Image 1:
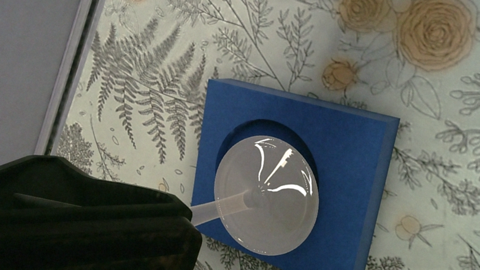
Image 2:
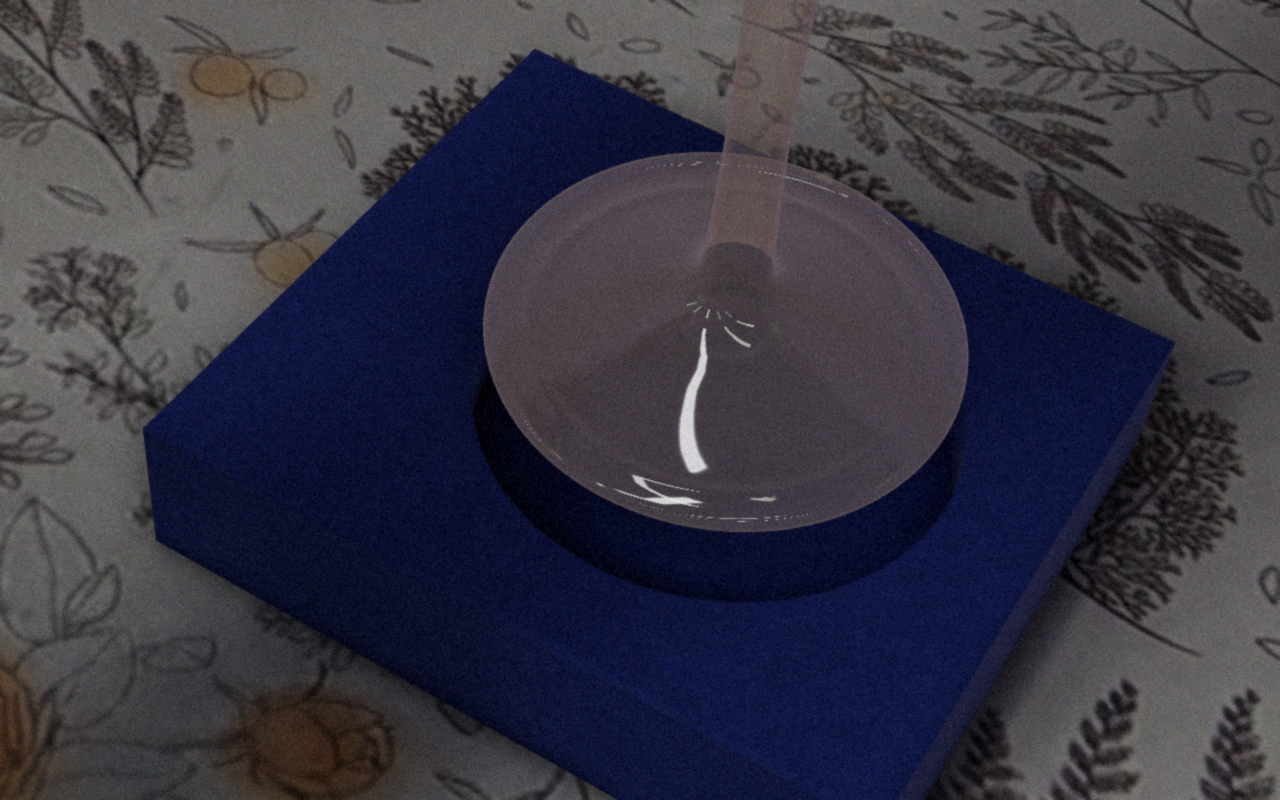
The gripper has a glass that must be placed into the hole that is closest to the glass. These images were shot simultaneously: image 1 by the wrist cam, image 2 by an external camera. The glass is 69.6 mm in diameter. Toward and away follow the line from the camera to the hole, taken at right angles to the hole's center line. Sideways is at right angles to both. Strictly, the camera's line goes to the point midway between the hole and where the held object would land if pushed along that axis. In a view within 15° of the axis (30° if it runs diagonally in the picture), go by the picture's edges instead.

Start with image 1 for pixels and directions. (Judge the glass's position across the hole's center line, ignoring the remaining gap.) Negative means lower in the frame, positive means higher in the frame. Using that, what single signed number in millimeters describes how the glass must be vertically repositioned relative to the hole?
+9.2 mm
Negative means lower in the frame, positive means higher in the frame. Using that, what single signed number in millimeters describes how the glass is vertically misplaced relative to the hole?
-9.2 mm
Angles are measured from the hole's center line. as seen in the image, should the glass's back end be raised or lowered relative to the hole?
it should be lowered.
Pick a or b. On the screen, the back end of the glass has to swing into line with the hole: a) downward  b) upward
a
